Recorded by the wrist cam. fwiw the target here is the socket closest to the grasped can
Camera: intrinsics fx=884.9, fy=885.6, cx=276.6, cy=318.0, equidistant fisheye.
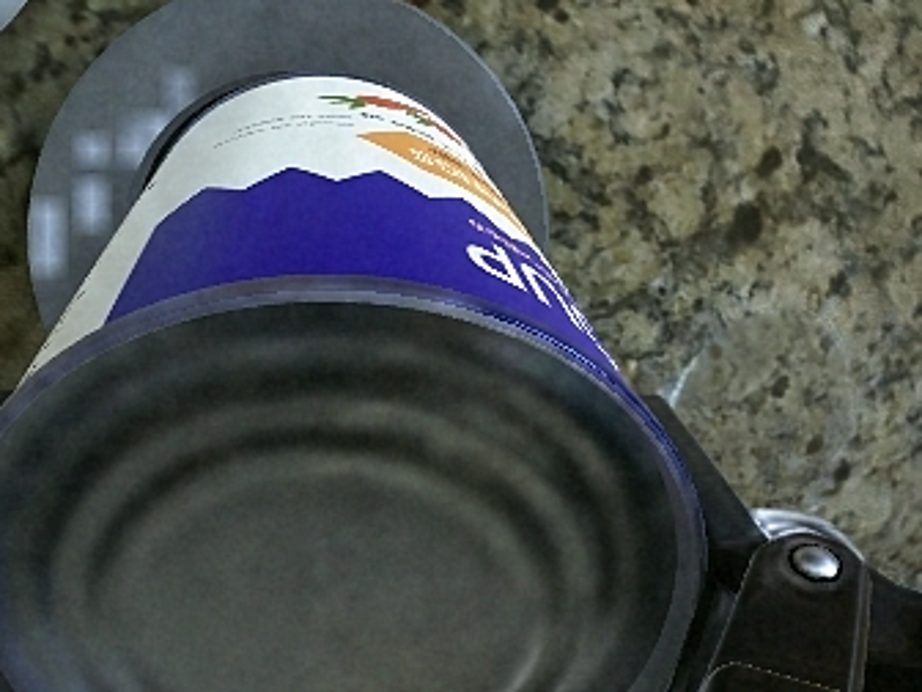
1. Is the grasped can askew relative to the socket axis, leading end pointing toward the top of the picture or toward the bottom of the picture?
Up
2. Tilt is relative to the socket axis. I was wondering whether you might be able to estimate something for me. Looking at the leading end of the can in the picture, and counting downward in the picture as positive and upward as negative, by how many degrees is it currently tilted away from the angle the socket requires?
-13°
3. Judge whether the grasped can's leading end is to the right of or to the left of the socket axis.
Right
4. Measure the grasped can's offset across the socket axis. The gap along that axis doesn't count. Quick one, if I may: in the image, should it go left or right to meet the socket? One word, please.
left
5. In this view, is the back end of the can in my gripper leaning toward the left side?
Yes
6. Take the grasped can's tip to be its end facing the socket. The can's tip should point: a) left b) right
a
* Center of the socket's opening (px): (291, 241)
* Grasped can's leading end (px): (320, 252)
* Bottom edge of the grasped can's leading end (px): (318, 411)
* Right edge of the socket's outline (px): (457, 242)
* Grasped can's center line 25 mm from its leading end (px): (321, 300)
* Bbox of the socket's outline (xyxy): [122, 71, 457, 405]
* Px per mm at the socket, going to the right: 4.3
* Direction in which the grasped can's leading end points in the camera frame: [0.04, -0.41, 0.91]
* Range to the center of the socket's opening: 20.8 cm
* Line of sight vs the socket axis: 6 degrees
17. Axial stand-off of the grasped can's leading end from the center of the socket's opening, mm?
Can't tell exactly when looking along the axis: probably 16 to 38 mm. A look from the side would help.
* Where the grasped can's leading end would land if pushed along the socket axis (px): (312, 240)
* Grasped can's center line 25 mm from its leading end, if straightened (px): (330, 269)
